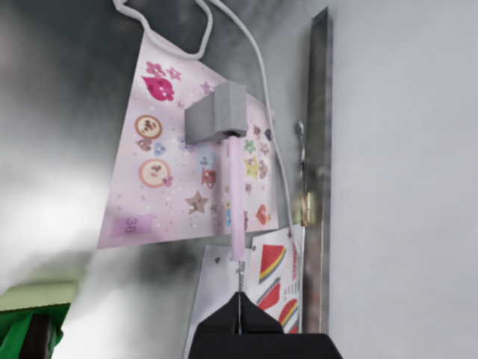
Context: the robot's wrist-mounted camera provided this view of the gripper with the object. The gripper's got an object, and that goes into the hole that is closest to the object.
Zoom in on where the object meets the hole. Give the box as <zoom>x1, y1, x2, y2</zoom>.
<zoom>170, 100, 270, 200</zoom>
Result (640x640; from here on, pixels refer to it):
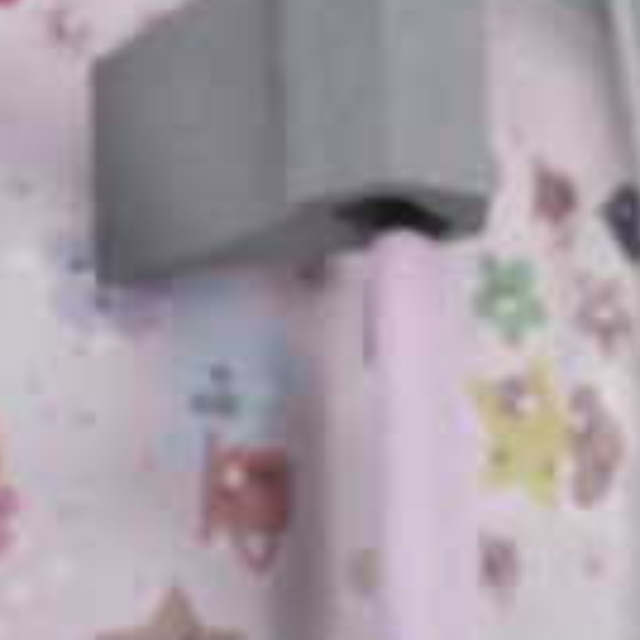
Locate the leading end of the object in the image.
(412, 238)
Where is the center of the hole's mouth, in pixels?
(393, 220)
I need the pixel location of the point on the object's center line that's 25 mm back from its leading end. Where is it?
(417, 414)
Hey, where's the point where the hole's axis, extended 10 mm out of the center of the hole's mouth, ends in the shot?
(395, 291)
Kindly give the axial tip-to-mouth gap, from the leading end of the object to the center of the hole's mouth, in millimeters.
1.7
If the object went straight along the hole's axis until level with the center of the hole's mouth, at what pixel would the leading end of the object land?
(412, 226)
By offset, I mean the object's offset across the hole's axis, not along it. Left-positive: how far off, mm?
-2.7 mm
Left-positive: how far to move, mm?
2.7 mm
